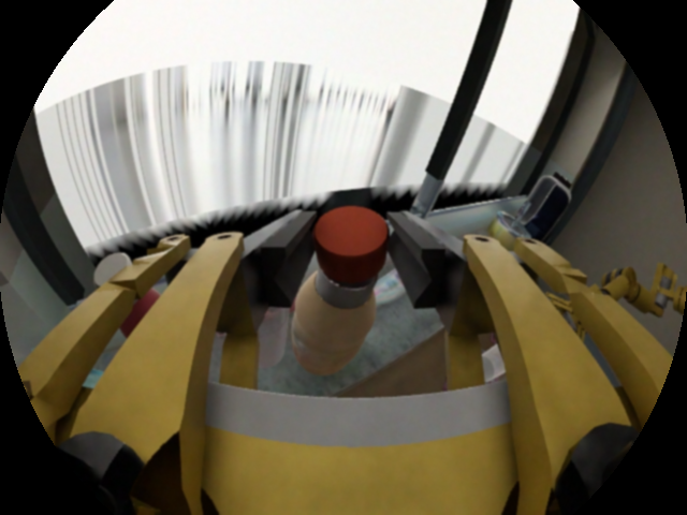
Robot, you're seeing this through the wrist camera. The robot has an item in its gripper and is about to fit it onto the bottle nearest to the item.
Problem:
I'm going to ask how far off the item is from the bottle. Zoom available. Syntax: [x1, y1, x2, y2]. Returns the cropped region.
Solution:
[280, 180, 400, 300]
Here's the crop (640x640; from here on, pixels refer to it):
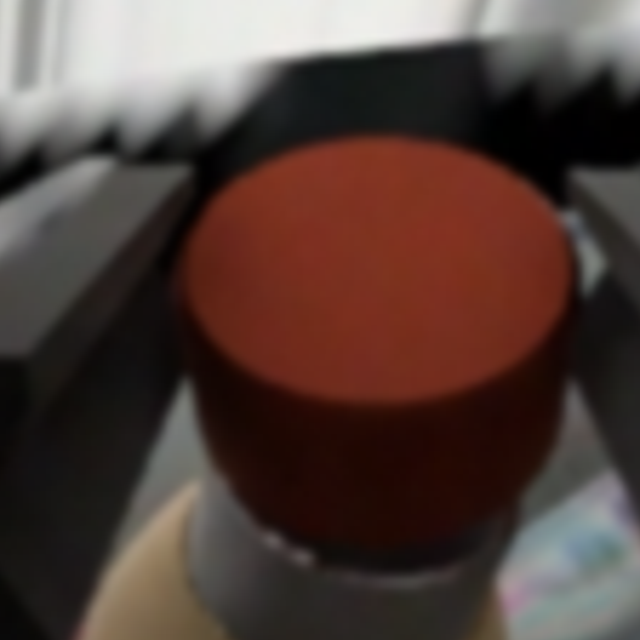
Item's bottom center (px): [380, 392]
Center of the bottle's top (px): [371, 459]
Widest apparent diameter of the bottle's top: 328 px
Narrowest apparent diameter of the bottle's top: 235 px
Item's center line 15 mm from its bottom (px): [378, 292]
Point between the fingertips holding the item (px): [380, 259]
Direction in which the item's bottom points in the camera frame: [0.03, 0.64, 0.77]
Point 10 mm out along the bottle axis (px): [393, 395]
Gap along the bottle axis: 6.3 mm
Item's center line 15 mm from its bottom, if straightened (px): [414, 286]
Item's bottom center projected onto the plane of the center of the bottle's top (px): [366, 431]
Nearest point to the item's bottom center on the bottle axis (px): [385, 419]

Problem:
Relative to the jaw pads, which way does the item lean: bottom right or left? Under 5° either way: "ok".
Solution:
ok

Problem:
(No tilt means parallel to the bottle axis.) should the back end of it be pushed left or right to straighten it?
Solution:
right

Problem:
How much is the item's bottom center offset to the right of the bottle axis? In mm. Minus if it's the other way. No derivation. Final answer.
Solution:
-1.4

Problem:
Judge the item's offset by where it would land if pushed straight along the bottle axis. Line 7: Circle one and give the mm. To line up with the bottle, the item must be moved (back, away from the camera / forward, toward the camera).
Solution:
Forward, toward the camera, 3.8 mm

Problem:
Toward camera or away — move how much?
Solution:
3.8 mm toward the camera.

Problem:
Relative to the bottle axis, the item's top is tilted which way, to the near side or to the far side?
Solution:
Near side

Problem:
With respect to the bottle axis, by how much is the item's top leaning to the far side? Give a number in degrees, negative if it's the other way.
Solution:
-8.4
